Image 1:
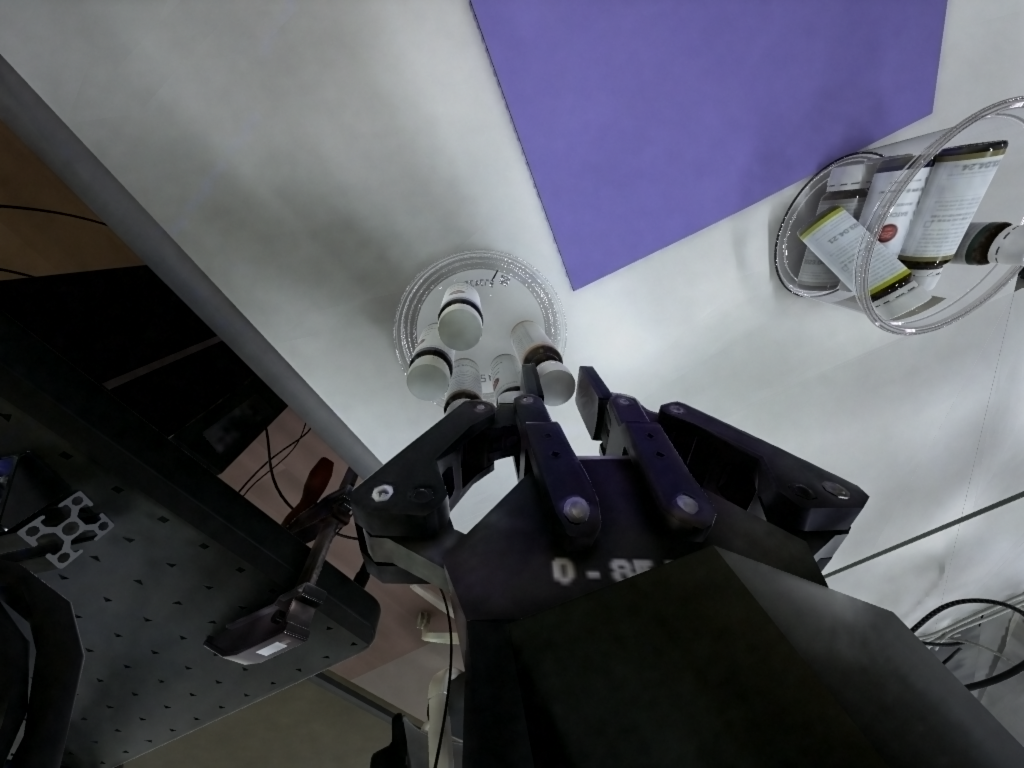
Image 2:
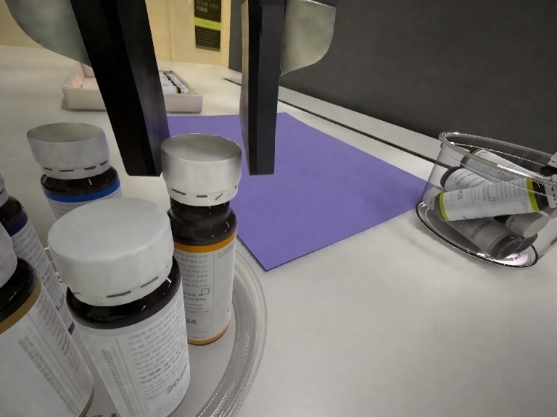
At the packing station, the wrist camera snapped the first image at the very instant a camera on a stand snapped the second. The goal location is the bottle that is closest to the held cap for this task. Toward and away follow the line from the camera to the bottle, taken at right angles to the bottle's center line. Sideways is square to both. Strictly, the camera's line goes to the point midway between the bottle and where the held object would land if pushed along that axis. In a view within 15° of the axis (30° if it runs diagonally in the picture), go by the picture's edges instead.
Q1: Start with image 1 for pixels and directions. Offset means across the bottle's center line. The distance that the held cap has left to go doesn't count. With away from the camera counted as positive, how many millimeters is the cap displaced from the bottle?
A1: 2.2 mm
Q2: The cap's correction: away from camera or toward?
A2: Toward the camera.
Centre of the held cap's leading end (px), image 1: (549, 377)
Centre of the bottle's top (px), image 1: (546, 372)
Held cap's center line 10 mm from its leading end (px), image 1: (554, 385)
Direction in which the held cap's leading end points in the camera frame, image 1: [-0.12, -0.43, 0.90]
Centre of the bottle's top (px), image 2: (200, 194)
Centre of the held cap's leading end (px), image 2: (203, 187)
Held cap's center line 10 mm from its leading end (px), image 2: (202, 157)
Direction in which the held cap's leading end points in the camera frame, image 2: [-0.14, 0.83, 0.54]
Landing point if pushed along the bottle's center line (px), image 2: (203, 198)
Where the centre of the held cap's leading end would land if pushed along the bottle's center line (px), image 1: (548, 375)
